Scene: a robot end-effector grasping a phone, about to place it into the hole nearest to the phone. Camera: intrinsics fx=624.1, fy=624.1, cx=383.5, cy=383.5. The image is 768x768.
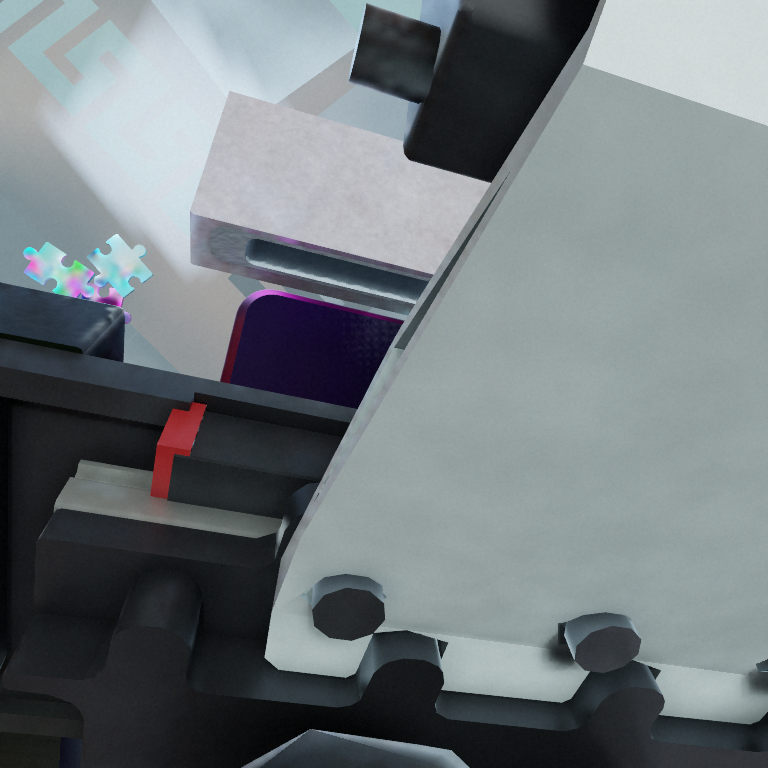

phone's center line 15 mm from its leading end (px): [362, 356]
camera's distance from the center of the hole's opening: 19.9 cm
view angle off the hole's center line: 52°
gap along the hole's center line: 0.42 cm
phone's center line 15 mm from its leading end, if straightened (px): [363, 354]
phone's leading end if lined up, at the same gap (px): [379, 293]
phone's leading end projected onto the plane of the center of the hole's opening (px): [370, 304]

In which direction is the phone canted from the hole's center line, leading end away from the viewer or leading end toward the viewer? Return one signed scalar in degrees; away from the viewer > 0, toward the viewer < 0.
-7

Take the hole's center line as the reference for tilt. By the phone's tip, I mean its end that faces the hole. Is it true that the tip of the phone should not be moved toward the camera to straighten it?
Yes

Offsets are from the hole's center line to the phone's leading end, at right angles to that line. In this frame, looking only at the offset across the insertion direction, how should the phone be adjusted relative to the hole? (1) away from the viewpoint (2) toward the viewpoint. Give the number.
2

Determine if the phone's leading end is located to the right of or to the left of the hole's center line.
left

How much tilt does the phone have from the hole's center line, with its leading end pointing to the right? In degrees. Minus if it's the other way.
1
